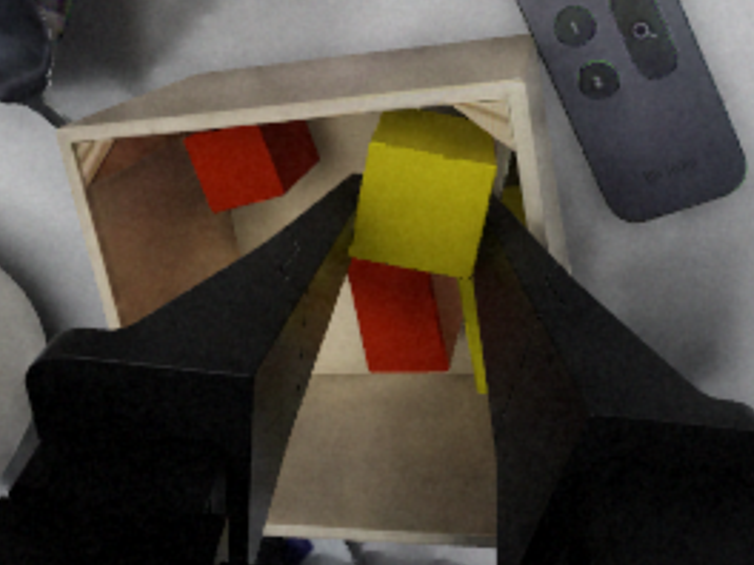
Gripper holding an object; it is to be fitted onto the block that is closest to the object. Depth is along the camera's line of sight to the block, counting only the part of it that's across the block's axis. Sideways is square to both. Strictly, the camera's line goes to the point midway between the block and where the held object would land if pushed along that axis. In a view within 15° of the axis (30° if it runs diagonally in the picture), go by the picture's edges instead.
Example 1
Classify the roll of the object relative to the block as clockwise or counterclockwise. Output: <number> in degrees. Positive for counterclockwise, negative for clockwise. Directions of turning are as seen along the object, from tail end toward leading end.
-2

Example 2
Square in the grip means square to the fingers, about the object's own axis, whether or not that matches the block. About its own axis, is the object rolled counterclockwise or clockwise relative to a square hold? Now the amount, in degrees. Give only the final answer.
clockwise, 2°

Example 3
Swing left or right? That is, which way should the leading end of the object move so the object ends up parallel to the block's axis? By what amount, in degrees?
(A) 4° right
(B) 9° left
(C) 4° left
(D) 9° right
D

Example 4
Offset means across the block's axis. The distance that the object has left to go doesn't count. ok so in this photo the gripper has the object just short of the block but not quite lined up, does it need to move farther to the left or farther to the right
farther to the right

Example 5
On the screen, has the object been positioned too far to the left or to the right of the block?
It has been positioned too far to the left.
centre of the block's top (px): (459, 155)
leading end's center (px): (428, 161)
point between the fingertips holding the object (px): (428, 193)
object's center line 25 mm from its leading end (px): (422, 208)
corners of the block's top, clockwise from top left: (419, 98), (518, 121), (499, 212), (404, 188)
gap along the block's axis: 13.0 mm
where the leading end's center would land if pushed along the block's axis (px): (438, 144)
